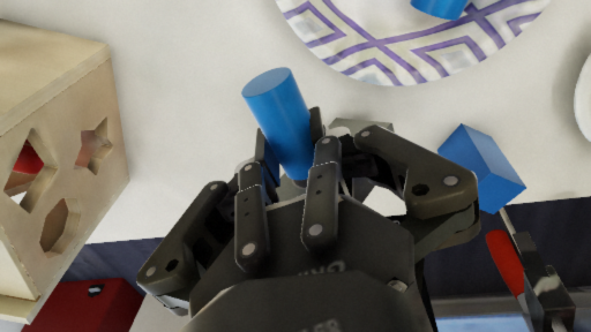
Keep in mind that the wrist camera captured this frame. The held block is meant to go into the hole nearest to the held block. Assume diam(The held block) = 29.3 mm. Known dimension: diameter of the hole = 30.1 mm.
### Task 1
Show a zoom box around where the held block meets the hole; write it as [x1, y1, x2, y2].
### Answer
[200, 40, 390, 230]
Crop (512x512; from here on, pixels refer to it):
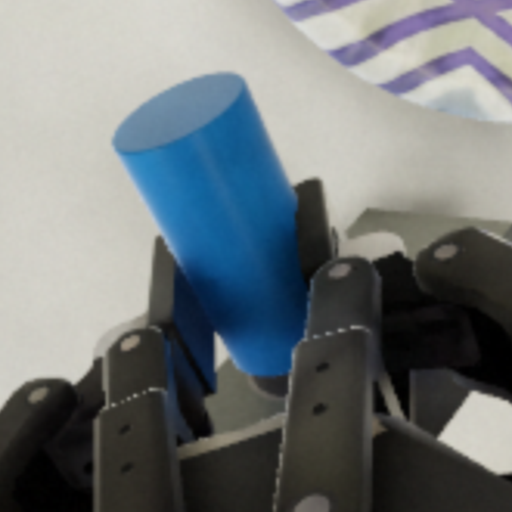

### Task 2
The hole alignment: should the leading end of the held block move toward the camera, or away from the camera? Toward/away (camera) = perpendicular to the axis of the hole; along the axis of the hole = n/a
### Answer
Away

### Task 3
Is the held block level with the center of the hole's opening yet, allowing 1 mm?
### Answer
No
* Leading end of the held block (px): [288, 333]
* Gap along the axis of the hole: 11.0 mm
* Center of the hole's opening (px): [308, 352]
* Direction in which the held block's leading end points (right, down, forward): [0.39, 0.73, 0.57]
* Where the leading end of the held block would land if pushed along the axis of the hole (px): [305, 366]
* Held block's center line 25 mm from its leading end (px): [247, 250]

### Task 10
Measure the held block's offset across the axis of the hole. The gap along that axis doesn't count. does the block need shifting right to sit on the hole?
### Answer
yes

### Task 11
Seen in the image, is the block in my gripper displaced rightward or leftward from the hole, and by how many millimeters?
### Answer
Leftward, 2.1 mm
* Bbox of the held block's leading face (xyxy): [231, 292, 348, 377]
